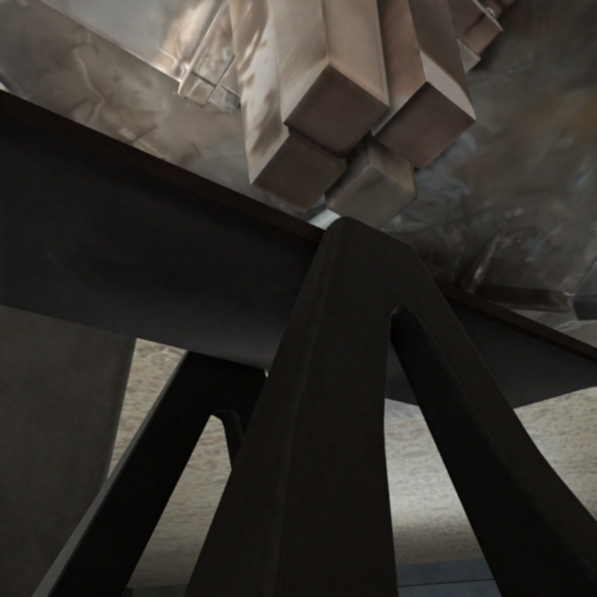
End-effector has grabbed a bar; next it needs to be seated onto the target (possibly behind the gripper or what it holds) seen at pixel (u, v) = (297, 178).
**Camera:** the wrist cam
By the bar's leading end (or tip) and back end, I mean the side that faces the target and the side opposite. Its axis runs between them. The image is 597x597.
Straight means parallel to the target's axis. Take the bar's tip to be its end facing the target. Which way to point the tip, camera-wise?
Away from the camera.

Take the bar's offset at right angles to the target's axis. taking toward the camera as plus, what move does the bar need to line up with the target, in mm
-1.7 mm

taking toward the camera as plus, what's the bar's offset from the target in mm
+1.7 mm

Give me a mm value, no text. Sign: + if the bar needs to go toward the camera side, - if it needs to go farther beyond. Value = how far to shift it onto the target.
-1.7

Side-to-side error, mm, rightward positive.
-1.8 mm

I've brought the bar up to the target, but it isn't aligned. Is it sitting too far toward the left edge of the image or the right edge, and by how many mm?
The left edge, 1.8 mm
